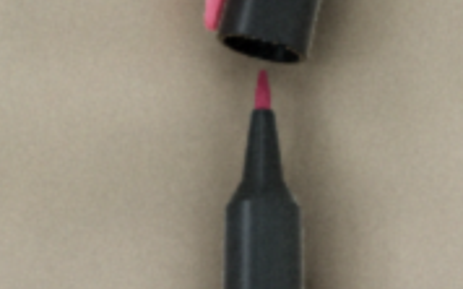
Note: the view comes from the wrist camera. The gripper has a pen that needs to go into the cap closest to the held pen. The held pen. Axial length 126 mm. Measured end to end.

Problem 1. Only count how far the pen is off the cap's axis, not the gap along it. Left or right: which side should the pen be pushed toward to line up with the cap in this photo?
left
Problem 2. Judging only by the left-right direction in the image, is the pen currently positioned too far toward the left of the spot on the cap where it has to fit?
No
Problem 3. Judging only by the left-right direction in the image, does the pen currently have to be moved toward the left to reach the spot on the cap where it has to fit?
Yes
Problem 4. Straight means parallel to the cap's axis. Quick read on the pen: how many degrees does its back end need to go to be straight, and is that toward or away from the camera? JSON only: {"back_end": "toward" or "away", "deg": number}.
{"back_end": "away", "deg": 10}
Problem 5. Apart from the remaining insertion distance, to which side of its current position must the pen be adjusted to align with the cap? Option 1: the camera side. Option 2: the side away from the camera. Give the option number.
1
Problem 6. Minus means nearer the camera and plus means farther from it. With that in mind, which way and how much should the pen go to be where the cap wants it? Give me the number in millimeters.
-2.0 mm
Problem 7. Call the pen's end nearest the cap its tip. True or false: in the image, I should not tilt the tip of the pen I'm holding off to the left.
True
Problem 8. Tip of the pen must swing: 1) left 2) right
2
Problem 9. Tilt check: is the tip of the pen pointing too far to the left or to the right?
left
